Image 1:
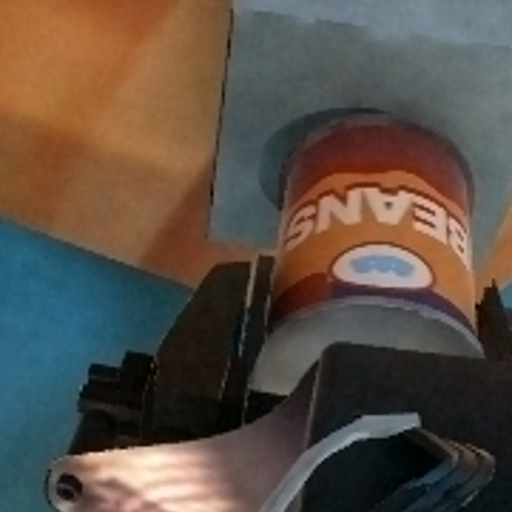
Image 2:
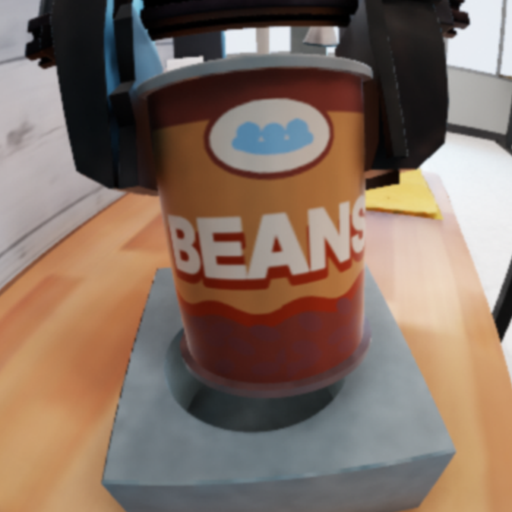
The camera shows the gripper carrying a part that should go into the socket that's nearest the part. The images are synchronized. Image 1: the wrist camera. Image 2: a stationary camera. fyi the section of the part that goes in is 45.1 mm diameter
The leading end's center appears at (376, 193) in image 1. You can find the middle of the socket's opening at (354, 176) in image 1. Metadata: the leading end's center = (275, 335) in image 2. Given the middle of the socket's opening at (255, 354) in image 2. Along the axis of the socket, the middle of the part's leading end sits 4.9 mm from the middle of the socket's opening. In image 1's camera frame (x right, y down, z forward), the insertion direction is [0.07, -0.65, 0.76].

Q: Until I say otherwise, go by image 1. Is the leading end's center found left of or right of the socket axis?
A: Right

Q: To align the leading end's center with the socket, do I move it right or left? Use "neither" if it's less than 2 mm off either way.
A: Left

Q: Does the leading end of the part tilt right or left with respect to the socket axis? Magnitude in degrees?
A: 1° right

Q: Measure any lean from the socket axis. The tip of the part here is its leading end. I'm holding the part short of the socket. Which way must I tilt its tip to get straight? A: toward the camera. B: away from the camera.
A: A

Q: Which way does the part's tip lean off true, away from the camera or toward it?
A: Away
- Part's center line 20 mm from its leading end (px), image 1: (374, 251)
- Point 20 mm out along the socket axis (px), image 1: (352, 244)
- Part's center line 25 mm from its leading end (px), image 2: (266, 233)
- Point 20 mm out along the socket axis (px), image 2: (250, 286)
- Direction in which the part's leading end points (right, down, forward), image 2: [0.06, 0.89, 0.46]
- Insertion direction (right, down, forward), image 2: [0.00, 0.79, 0.61]
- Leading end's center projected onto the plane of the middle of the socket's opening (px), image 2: (275, 350)
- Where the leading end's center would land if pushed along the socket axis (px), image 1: (376, 176)
